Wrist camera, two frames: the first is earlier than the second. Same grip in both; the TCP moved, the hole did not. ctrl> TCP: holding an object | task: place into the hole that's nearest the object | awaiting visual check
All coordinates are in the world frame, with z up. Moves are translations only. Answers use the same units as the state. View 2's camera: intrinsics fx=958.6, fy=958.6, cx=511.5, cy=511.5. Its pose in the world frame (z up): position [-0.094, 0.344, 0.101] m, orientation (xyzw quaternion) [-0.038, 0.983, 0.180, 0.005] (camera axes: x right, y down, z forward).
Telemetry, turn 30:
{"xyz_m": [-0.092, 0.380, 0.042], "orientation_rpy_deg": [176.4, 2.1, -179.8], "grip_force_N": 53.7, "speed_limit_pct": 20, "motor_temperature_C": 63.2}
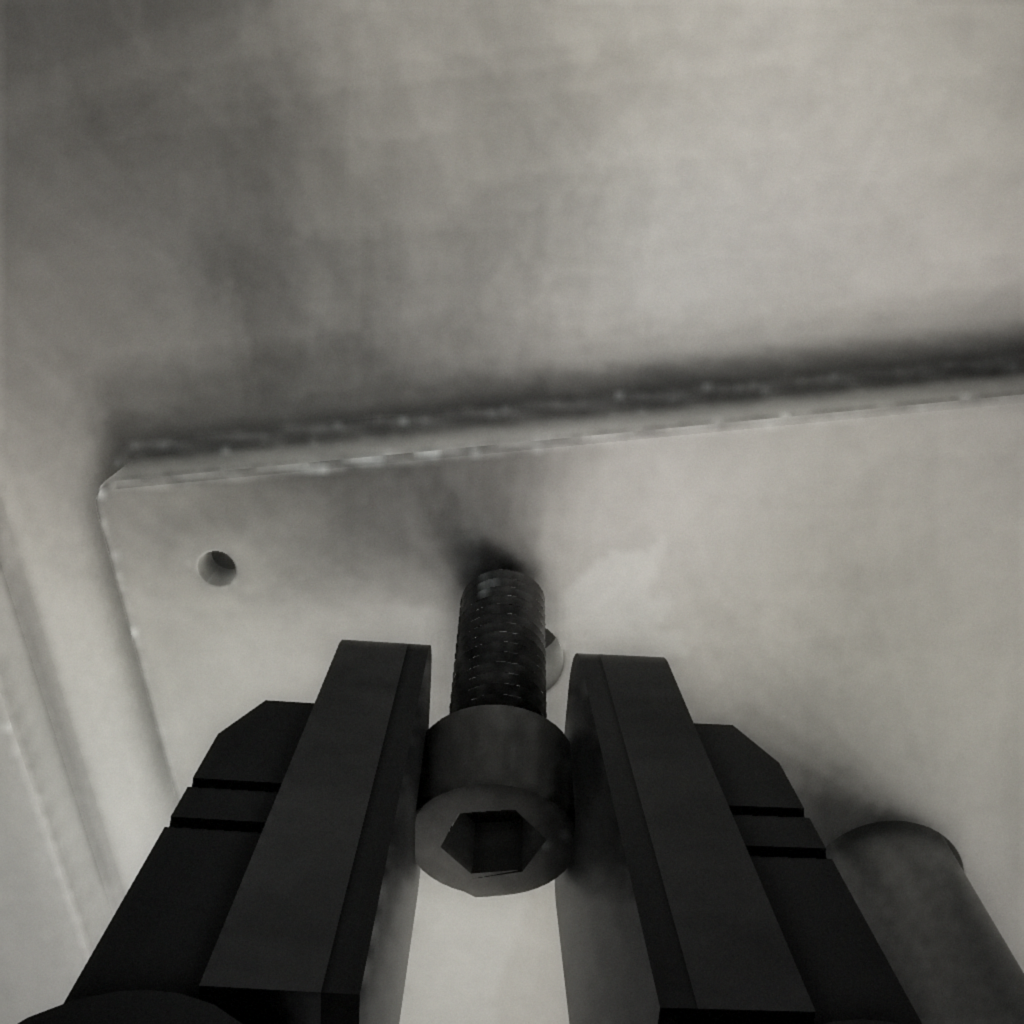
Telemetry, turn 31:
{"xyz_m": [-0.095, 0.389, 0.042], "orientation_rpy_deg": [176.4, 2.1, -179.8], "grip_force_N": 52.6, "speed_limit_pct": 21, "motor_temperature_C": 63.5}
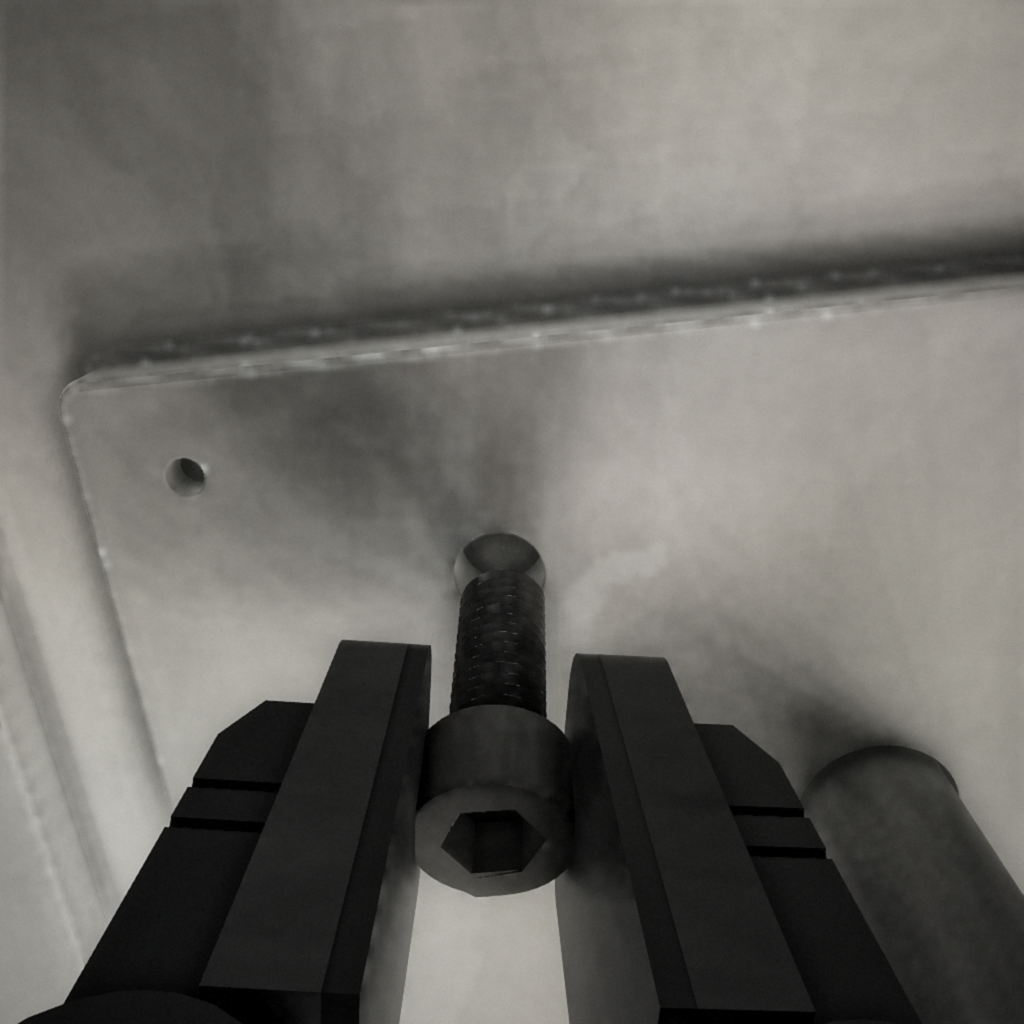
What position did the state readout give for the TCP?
[-0.095, 0.389, 0.042]
